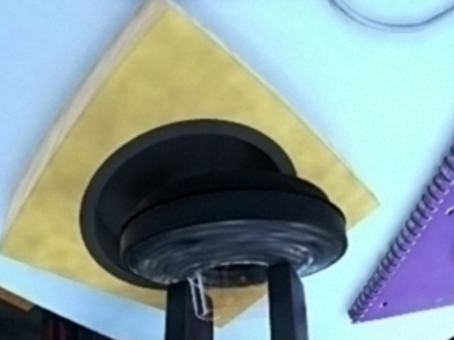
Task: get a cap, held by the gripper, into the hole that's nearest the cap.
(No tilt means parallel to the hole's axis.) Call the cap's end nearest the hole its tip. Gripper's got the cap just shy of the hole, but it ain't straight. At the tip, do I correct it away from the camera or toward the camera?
Away
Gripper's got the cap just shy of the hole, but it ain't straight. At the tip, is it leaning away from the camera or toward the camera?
Toward
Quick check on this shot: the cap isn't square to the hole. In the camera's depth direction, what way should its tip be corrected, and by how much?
Away from the camera, 21°
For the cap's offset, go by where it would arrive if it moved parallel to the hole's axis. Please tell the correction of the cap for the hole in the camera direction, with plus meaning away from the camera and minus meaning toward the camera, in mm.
+9 mm
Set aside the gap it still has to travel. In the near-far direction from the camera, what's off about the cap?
It's too near the camera.
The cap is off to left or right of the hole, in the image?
Right
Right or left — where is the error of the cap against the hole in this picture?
Right
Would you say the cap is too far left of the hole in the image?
No
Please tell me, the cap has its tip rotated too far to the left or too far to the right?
Too far to the right.
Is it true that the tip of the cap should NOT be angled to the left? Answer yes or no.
no
